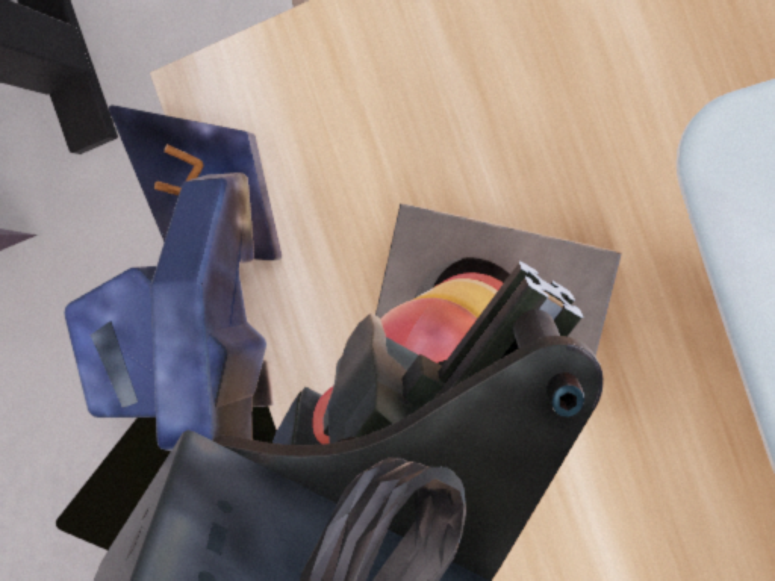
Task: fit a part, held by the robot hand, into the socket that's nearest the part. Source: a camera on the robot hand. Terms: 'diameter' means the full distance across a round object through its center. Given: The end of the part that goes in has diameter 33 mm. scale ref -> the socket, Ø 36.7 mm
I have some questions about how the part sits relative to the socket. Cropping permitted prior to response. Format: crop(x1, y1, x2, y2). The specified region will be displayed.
crop(370, 230, 600, 460)
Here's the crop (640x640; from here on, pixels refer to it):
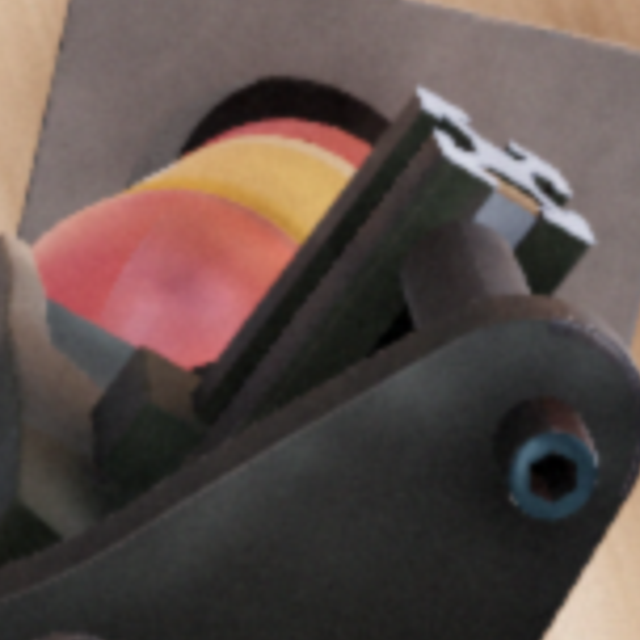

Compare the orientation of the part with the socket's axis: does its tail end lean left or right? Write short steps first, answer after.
Leading end at (292, 263)
30 mm back along its center line: (227, 320)
If it were straight, that would be at (254, 293)
The difference has a component of 27.5 px left
At about 9.92 px/mm, that's 27.5 / 9.92 = 2.8 mm
Its tail end leans asin(2.8 / 30) = 5° that way, so its leading end points right
Final answer: left

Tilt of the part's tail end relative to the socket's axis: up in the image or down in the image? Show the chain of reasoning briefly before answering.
Leading end at (292, 263)
30 mm back along its center line: (227, 320)
If it were straight, that would be at (254, 293)
The difference has a component of 28.8 px down in the image
At about 9.94 px/mm, that's 28.8 / 9.94 = 2.9 mm
Its tail end leans asin(2.9 / 30) = 6° that way, so its leading end points up in the image
Final answer: down

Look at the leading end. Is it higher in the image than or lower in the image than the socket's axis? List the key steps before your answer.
Leading end at (292, 263), socket at (277, 239)
Gap along the axis ≈ 3.4 mm
Pushed straight in, it lands at (296, 260)
Its miss has a component of 20.9 px down in the image
Scale that way ≈ 8.8 px/mm
Offset = 20.9 / 8.8 = 2.4 mm
Final answer: lower
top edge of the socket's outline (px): (278, 77)
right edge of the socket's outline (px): (441, 242)
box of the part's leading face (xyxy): [151, 118, 439, 405]
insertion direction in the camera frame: [0.22, -0.06, 0.97]
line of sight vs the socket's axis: 9°
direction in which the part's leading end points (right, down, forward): [0.31, -0.15, 0.94]
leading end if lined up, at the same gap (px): (273, 241)
